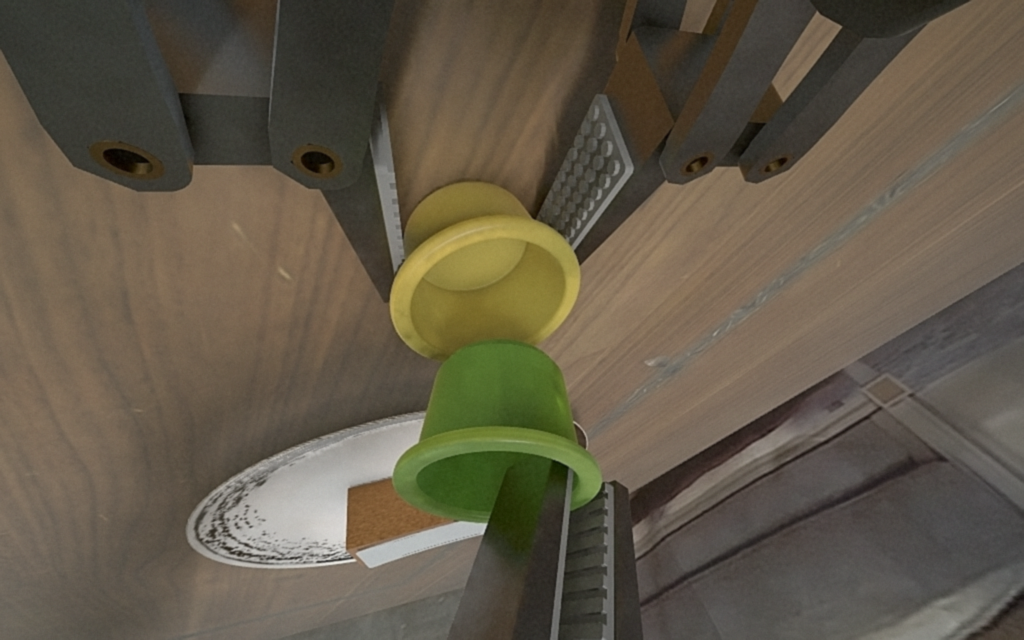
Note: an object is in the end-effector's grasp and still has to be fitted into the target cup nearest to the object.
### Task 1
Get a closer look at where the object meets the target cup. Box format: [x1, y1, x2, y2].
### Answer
[240, 120, 680, 560]
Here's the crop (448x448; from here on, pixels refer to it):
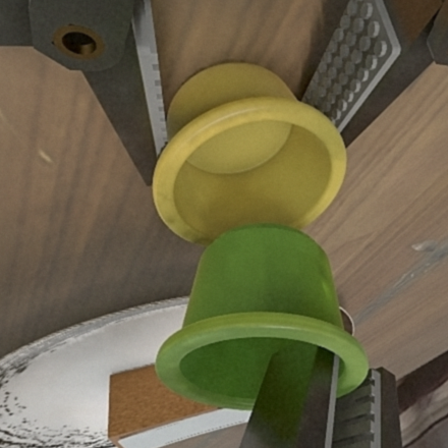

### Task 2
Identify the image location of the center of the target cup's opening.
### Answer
(257, 192)

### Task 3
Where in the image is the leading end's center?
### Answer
(265, 262)

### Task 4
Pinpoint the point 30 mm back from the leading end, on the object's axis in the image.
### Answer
(262, 360)

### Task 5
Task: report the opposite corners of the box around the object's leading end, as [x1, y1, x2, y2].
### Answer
[206, 222, 323, 294]

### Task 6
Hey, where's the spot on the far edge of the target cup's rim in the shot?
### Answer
(270, 237)

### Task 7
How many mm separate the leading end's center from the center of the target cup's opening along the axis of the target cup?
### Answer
8.8 mm

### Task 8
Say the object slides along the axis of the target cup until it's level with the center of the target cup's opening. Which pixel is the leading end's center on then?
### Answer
(258, 240)

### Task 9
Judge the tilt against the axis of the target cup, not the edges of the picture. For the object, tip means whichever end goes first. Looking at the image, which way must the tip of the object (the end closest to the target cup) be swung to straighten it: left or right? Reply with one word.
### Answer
left

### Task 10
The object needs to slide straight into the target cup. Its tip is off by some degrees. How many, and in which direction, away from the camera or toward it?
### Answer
7.4 degrees, away from the camera.

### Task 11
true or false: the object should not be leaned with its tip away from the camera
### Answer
true

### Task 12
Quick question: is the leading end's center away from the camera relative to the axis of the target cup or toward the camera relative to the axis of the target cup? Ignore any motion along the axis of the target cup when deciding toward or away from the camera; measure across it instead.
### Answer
away

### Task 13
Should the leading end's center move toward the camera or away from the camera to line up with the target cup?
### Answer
toward
